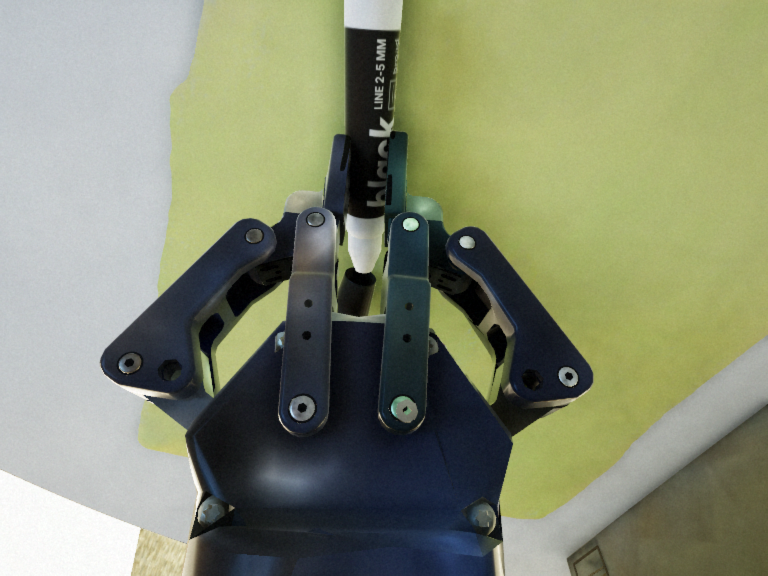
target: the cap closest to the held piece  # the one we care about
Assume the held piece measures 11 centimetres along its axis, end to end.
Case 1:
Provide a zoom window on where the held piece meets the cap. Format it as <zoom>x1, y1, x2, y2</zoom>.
<zoom>270, 140, 440, 310</zoom>
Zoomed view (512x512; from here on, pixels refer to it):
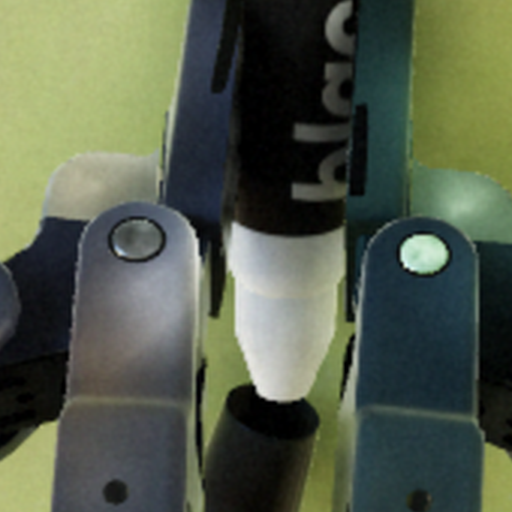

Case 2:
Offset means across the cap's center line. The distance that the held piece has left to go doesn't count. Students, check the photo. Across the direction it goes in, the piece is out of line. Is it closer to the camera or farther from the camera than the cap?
Closer

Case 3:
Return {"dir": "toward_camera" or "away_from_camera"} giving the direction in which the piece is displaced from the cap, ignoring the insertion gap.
{"dir": "toward_camera"}

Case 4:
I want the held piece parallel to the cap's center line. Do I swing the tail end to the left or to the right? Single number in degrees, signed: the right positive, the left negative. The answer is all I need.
13

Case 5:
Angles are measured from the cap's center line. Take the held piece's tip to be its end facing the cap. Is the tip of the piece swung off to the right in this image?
Yes.

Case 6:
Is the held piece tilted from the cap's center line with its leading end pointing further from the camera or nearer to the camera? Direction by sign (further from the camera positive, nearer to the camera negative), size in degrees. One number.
3

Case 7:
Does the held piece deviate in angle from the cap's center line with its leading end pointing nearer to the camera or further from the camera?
further
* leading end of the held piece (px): (282,386)
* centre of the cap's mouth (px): (272,412)
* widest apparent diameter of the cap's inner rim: 96 px
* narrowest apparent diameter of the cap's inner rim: 50 px
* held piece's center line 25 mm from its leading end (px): (288,233)
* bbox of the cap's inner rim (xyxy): [225, 384, 318, 440]
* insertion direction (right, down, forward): [-0.28, 0.80, 0.53]
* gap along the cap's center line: 6 mm
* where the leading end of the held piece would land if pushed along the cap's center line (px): (272,419)
